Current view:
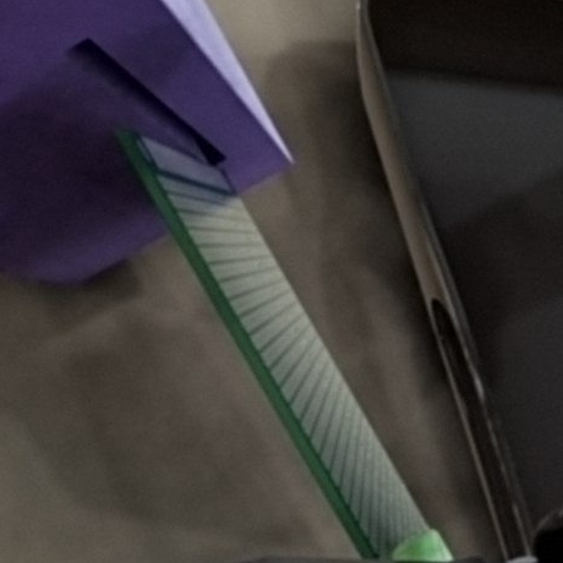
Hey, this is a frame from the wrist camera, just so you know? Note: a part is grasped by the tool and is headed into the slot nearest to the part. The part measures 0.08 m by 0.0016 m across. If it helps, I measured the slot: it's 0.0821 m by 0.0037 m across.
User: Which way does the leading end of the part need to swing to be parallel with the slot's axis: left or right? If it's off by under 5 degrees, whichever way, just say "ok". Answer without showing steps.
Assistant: ok

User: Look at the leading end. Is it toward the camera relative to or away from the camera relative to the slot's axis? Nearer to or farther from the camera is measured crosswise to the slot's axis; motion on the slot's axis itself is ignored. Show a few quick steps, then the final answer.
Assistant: Leading end at (181, 155), slot at (165, 119)
Gap along the axis ≈ 4.5 mm
Pushed straight in, it lands at (167, 130)
Its miss has a component of 11.5 px away from the camera
Scale that way ≈ 1.89 px/mm
Offset = 11.5 / 1.89 = 6.1 mm
=> Away

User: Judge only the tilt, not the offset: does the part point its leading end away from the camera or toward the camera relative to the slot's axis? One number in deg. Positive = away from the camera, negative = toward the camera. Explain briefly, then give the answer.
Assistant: If it were straight, the part would be seen about 75° from end-on
It's seen about 81° from end-on
Its tail end leans 81 - 75 = 6° away from the camera, so its leading end points toward the camera
=> -6

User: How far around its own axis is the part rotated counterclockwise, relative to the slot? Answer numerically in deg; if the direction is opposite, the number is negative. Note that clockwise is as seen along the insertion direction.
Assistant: 0

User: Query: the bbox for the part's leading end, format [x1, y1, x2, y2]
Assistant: [112, 125, 223, 173]

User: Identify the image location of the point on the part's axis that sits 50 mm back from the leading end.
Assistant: (337, 425)

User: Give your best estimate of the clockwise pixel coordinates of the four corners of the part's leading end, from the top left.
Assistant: (112, 131), (124, 125), (223, 169), (216, 173)

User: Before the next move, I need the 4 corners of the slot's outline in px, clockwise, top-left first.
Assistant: (60, 53), (88, 37), (227, 158), (210, 167)

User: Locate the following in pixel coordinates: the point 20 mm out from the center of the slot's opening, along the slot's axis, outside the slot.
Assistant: (228, 233)

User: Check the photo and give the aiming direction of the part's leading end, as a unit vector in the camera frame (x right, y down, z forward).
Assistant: [-0.49, -0.87, -0.11]

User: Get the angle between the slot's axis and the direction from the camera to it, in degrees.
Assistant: 73 degrees

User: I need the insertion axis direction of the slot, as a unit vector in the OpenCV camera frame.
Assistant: [-0.48, -0.87, -0.01]

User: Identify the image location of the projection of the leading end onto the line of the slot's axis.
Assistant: (179, 144)

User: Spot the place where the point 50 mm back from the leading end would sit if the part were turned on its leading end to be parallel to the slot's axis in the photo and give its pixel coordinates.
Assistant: (334, 430)

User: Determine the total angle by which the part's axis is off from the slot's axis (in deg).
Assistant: 6 degrees
